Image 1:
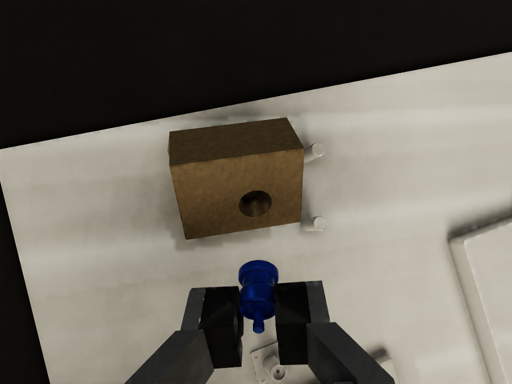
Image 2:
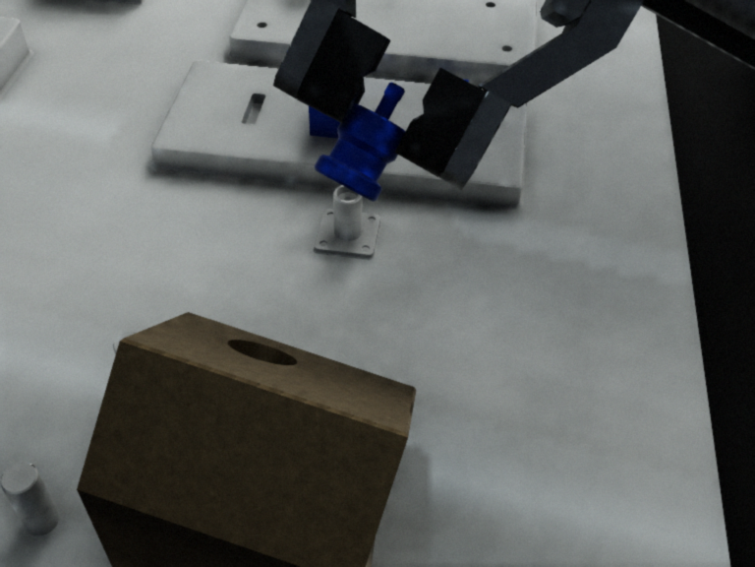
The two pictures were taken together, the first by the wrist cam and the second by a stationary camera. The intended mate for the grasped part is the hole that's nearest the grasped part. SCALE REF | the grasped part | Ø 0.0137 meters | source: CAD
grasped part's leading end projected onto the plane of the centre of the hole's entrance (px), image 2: (289, 360)
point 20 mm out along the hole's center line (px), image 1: (264, 236)
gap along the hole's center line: 36.0 mm
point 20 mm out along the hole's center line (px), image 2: (292, 256)
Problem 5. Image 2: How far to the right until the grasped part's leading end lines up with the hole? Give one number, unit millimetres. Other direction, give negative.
-5.6
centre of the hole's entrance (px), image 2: (262, 352)
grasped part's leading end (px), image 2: (344, 185)
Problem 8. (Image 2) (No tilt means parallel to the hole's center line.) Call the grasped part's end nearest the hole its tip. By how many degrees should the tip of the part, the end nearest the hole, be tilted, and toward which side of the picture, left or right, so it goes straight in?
11° to the right
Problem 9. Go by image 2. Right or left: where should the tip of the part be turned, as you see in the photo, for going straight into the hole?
right
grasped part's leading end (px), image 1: (258, 272)
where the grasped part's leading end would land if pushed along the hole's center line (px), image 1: (242, 206)
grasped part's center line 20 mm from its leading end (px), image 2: (393, 93)
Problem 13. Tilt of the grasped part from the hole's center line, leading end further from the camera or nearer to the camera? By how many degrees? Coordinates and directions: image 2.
0°
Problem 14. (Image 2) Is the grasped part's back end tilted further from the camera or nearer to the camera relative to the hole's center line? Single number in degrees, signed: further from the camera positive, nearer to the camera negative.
0
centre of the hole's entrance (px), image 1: (255, 204)
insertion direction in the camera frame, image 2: [-0.30, 0.95, 0.11]
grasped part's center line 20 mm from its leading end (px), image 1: (258, 325)
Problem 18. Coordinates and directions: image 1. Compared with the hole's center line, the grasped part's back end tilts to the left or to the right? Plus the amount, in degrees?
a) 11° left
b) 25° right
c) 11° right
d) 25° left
a
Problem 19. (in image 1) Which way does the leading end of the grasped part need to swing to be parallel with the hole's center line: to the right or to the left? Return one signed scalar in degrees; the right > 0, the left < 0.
-11
